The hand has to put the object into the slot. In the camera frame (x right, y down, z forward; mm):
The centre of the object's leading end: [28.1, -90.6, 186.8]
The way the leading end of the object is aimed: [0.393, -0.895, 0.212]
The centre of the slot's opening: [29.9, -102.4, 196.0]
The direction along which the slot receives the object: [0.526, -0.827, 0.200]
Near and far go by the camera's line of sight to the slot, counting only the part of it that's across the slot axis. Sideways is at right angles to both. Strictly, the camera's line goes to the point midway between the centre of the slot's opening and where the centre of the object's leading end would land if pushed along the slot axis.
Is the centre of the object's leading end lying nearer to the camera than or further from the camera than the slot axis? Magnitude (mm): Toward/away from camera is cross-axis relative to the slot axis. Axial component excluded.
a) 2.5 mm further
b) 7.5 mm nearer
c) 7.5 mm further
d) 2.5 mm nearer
b
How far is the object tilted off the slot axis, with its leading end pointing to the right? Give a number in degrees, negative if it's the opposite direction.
-8
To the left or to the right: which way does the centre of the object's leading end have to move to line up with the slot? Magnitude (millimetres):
3.7 mm left
